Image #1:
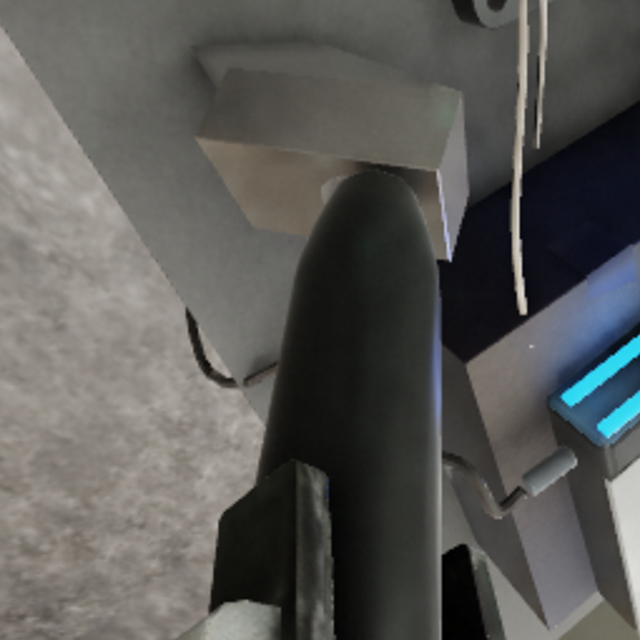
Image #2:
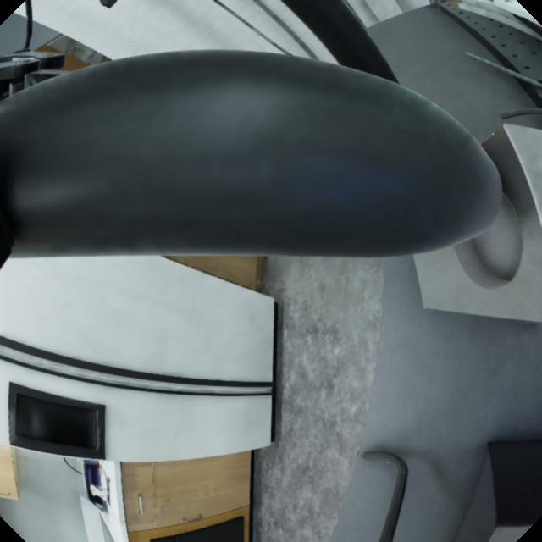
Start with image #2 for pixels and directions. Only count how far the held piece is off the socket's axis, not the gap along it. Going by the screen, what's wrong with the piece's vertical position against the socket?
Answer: It's high
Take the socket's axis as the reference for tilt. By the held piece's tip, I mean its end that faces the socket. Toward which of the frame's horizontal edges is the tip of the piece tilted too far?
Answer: Toward the bottom edge
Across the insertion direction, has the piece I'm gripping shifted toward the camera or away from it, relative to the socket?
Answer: It has shifted toward the camera.
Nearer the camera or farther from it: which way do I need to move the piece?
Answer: Farther from it.
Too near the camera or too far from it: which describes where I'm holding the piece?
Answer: Too near the camera.
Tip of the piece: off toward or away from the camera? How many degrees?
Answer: Away, 13°
